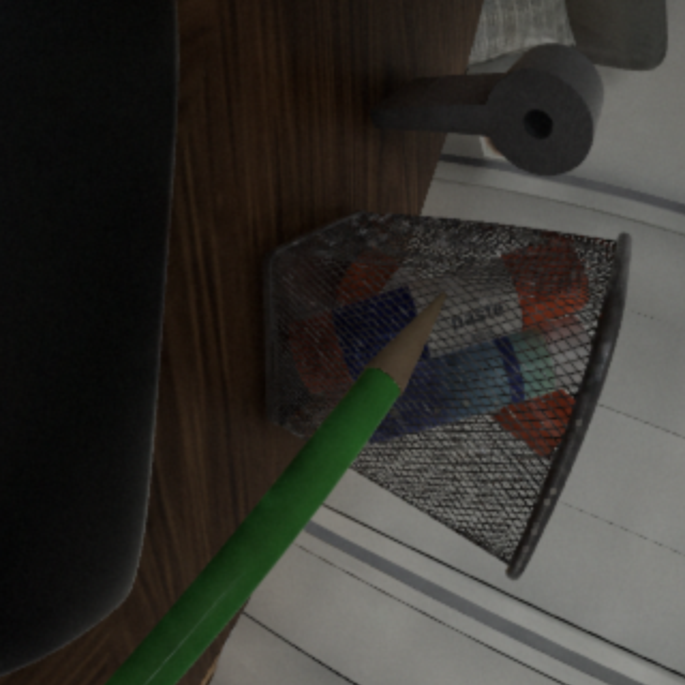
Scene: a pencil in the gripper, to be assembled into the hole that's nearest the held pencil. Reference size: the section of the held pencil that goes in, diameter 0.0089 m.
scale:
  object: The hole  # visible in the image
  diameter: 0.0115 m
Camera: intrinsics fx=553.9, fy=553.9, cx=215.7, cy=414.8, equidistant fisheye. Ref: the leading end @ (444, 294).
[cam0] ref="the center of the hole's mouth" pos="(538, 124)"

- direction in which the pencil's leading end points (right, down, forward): [0.63, -0.75, 0.20]
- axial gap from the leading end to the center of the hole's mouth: 114.4 mm
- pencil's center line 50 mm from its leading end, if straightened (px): (324, 473)
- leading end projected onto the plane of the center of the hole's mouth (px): (544, 122)
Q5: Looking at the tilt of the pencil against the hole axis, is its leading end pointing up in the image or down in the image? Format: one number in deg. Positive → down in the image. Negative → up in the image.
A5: -12
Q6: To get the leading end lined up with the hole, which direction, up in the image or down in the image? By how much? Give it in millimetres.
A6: down, 2.0 mm
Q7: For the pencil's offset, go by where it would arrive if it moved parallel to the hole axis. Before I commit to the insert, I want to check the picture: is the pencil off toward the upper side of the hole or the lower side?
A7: It's off toward the upper side in the picture.
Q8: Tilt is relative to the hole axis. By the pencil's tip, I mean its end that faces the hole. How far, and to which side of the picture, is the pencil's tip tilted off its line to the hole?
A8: 3° to the right
